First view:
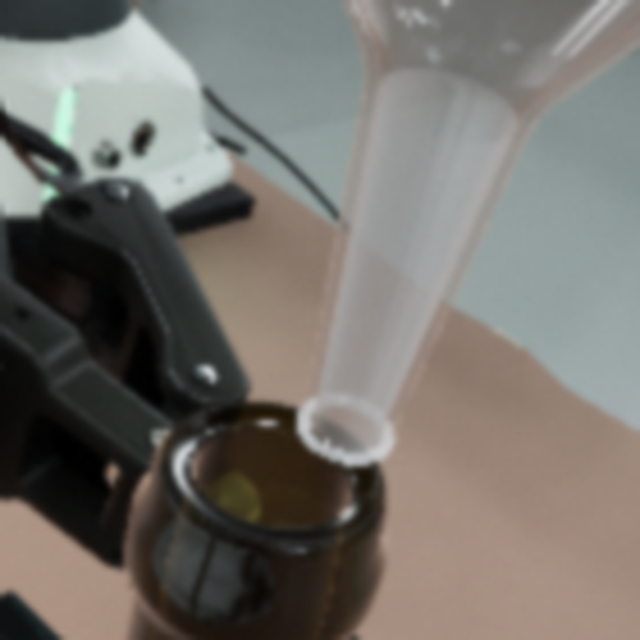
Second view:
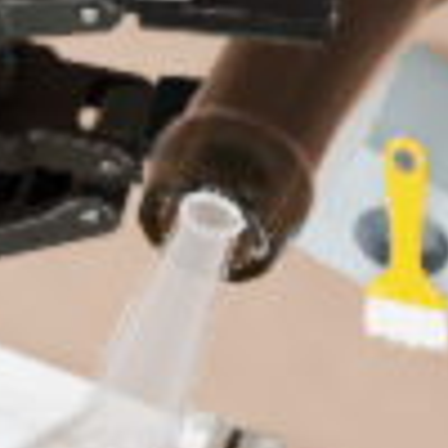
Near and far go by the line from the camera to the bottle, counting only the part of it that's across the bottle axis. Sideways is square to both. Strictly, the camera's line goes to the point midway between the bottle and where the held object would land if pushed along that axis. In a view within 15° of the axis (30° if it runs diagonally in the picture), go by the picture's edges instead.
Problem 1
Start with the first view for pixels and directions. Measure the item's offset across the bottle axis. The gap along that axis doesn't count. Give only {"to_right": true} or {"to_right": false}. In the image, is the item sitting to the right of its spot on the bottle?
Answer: {"to_right": true}
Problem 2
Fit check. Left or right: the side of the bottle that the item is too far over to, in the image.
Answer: Right
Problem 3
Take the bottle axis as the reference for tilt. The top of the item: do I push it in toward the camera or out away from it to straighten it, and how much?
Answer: Out away from the camera, 4 degrees
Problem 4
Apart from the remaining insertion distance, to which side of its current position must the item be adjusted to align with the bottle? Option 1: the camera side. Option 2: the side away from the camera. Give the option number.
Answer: 1
